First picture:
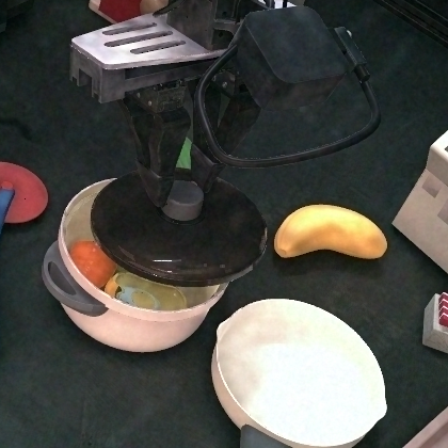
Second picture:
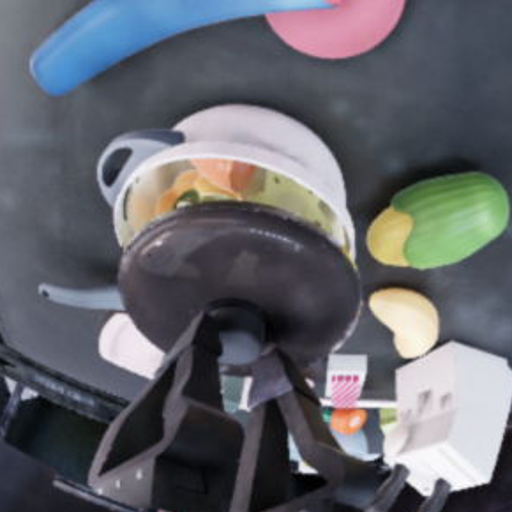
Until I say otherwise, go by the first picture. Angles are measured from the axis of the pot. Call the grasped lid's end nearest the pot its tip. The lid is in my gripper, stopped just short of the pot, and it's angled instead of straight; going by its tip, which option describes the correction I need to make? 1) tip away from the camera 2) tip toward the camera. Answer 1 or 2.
1
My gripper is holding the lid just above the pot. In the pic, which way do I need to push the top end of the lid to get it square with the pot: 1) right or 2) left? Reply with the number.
1
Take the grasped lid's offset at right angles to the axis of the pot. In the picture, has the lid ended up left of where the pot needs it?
No
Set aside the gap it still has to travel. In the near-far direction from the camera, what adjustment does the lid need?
Move it nearer the camera.
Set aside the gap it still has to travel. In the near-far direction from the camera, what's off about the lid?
It's too far from the camera.
